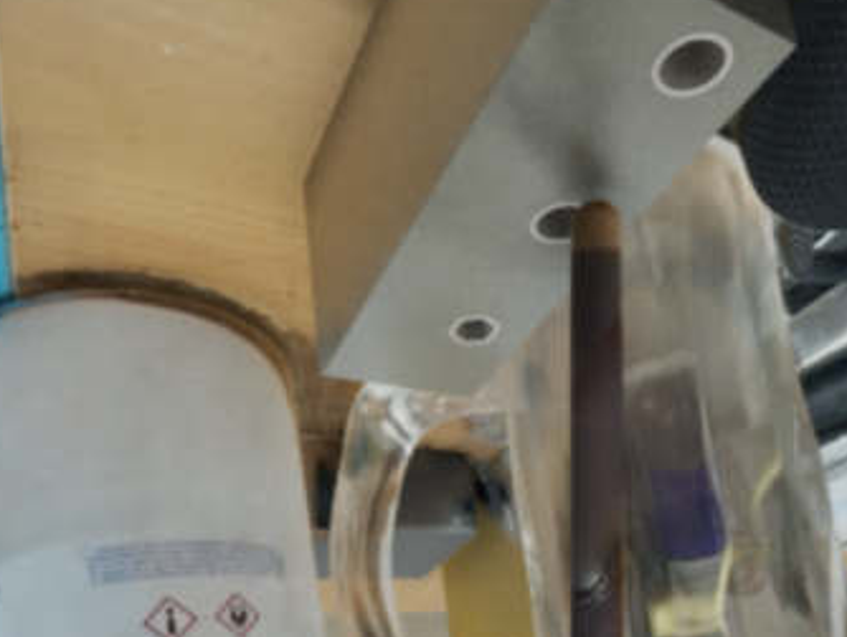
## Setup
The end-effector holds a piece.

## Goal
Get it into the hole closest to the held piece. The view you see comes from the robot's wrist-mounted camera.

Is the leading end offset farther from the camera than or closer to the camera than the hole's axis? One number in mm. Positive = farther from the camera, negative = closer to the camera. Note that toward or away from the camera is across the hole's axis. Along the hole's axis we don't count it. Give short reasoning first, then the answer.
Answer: Leading end at [596, 211], hole at [562, 223]
Gap along the axis ≈ 2.8 mm
Pushed straight in, it lands at [593, 196]
Its miss has a component of 19.2 px closer to the camera
Scale that way ≈ 4.16 px/mm
Offset = 19.2 / 4.16 = 4.6 mm
Answer: -4.6
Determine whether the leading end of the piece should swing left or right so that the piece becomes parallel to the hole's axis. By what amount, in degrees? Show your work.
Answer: Leading end at [596, 211]
50 mm back along its center line: [596, 511]
If it were straight, that would be at [654, 504]
The difference has a component of 58.2 px left
At about 7.02 px/mm, that's 58.2 / 7.02 = 8.3 mm
Its rear end leans asin(8.3 / 50) = 10° that way, so its leading end points right
Answer: 10° left
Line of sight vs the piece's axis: 52°
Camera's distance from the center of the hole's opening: 15.0 cm
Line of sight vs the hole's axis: 52°
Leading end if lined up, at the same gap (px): [565, 237]
